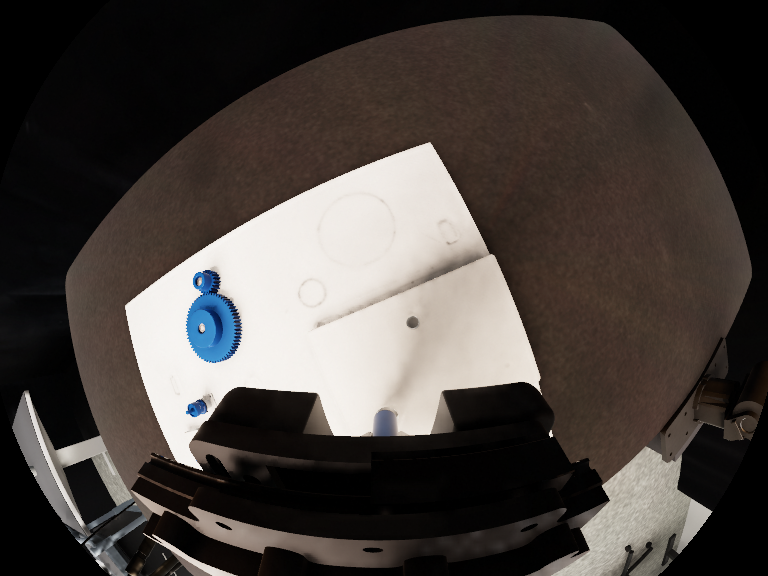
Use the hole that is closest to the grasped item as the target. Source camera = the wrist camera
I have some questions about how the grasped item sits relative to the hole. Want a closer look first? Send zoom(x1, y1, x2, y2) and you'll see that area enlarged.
zoom(330, 350, 430, 450)
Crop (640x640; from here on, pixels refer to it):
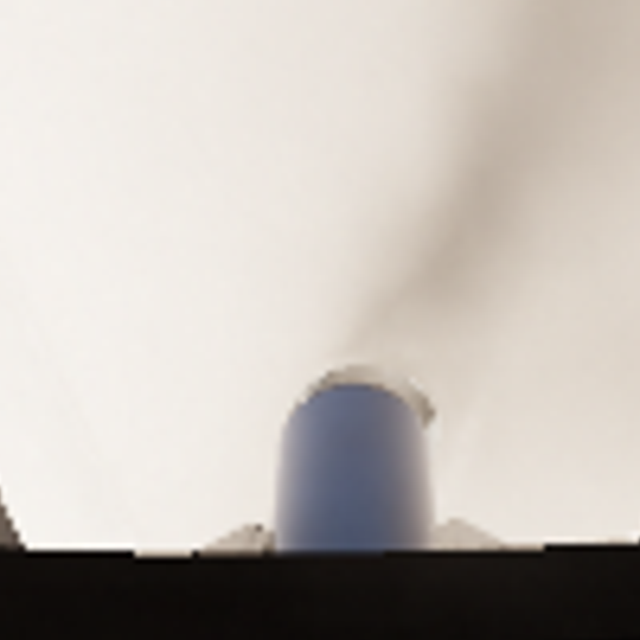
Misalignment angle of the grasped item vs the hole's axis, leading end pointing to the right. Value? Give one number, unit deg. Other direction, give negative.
-4
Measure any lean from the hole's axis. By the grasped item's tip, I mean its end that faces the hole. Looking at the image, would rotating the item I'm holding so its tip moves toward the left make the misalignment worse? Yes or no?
Yes
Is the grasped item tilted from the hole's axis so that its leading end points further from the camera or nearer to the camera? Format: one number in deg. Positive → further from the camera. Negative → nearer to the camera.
-4
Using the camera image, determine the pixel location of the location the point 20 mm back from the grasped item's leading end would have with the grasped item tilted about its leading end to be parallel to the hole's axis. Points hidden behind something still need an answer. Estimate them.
[340, 525]
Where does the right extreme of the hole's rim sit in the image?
[438, 444]
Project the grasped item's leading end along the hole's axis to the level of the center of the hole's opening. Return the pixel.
[362, 392]
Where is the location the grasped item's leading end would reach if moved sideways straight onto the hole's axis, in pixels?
[354, 491]
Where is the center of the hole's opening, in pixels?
[363, 433]
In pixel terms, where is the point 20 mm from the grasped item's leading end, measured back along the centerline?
[354, 538]
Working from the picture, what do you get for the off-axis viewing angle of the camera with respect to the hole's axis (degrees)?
22 degrees
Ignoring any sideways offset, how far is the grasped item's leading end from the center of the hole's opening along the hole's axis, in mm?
16.6 mm
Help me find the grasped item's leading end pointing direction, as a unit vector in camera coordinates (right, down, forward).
[0.00, 0.01, 1.00]
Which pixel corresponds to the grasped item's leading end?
[353, 447]
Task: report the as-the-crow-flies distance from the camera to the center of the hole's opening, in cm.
20.8 cm
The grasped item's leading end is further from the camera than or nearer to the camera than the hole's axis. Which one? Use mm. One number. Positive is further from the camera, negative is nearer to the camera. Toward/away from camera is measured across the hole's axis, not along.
-5.2
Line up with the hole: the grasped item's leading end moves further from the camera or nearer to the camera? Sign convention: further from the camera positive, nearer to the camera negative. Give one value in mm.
5.2
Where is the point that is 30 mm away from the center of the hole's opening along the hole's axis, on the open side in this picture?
[346, 544]
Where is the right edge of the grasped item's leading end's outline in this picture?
[428, 455]
